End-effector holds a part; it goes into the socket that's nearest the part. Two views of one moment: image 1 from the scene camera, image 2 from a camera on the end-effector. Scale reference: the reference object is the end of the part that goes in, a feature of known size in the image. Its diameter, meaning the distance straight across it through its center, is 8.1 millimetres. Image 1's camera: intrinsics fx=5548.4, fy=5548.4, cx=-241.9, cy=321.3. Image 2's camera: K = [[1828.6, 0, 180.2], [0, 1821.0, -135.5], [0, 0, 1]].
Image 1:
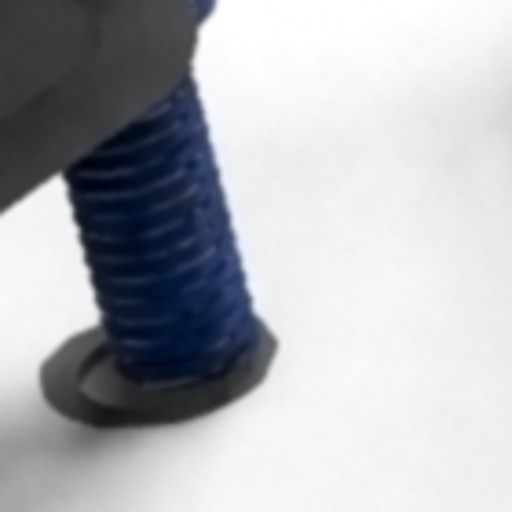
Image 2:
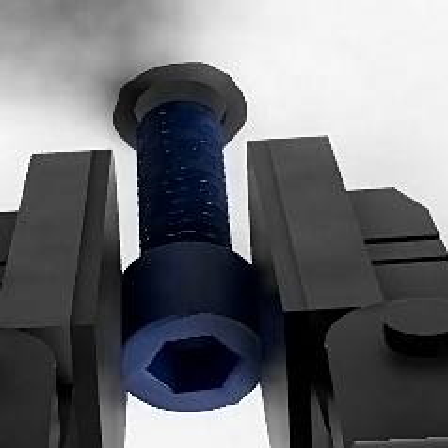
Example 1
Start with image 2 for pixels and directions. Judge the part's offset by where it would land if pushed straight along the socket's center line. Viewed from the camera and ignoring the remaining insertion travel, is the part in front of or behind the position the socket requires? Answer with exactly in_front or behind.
behind

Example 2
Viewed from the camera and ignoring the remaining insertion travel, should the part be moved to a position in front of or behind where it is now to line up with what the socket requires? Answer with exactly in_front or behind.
in_front

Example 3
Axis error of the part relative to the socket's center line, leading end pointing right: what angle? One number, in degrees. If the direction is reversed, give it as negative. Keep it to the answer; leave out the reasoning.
-0.6

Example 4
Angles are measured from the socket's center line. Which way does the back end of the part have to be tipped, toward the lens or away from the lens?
Away from the lens

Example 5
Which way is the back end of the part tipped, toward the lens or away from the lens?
Toward the lens
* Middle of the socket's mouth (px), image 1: (158, 364)
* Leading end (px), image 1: (187, 353)
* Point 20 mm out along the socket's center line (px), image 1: (88, 38)
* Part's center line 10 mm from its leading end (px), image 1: (145, 193)
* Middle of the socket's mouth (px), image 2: (180, 112)
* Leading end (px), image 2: (178, 128)
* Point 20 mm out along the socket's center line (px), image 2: (188, 277)
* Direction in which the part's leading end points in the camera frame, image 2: [-0.04, -0.57, 0.82]
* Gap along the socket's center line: 0.05 cm
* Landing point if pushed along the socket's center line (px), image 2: (178, 125)
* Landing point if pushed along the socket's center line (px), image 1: (188, 360)

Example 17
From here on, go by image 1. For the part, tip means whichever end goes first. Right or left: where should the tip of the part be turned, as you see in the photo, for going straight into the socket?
left
